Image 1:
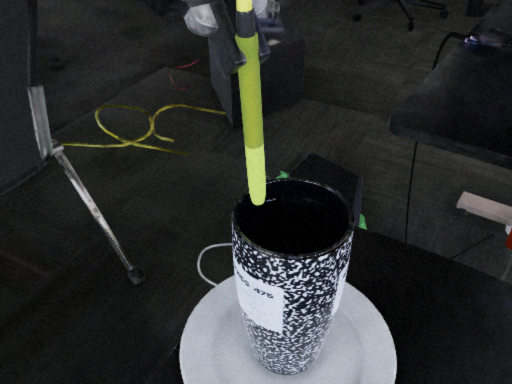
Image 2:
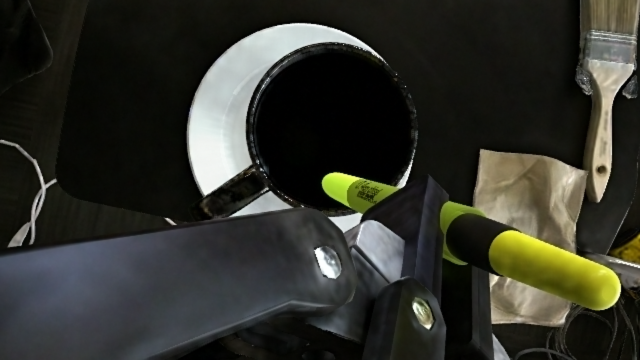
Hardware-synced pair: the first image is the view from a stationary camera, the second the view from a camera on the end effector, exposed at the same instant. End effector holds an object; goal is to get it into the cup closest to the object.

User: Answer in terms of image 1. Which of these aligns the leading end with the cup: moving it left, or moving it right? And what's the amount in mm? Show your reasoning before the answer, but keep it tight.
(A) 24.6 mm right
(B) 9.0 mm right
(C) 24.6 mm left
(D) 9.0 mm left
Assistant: Leading end at (258,201), cup at (292,213)
Gap along the axis ≈ 3.0 mm
Pushed straight in, it lands at (258,204)
Its miss has a component of 34.4 px left
Scale that way ≈ 1.4 px/mm
Offset = 34.4 / 1.4 = 24.6 mm
=> A
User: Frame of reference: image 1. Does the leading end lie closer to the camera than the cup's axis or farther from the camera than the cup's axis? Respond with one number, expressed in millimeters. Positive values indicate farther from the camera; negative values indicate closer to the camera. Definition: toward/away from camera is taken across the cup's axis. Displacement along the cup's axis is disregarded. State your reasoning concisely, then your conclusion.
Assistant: Leading end at (258,201), cup at (292,213)
Gap along the axis ≈ 3.0 mm
Pushed straight in, it lands at (258,204)
Its miss has a component of 7.3 px farther from the camera
Scale that way ≈ 0.9 px/mm
Offset = 7.3 / 0.9 = 8.1 mm
=> +8.1
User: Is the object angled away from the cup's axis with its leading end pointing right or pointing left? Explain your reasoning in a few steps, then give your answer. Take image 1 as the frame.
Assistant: Leading end at (258,201)
50 mm back along its center line: (254,144)
If it were straight, that would be at (257,142)
The difference has a component of 3.5 px left
At about 1.53 px/mm, that's 3.5 / 1.53 = 2.3 mm
Its tail end leans asin(2.3 / 50) = 3° that way, so its leading end points right
=> Right
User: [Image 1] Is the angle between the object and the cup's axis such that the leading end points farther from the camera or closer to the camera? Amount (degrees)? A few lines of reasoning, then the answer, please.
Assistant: If it were straight, the object would be seen about 51° from end-on
It's seen about 48° from end-on
Its tail end leans 51 - 48 = 3° closer to the camera, so its leading end points farther from the camera
=> 3 degrees farther
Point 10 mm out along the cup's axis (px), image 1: (293,202)
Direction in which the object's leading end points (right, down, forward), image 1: [0.06, 0.75, 0.65]
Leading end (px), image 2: (330,183)
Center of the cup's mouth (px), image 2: (334,130)
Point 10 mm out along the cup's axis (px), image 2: (338,129)
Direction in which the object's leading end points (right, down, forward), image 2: [-0.21, -0.09, 0.97]
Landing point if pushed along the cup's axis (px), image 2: (329,182)
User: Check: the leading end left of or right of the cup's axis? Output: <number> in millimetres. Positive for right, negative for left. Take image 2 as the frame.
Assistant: -2.6
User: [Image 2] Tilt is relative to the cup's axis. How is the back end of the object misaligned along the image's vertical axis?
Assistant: Tilted down
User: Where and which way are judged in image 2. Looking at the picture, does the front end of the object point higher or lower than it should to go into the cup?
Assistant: higher
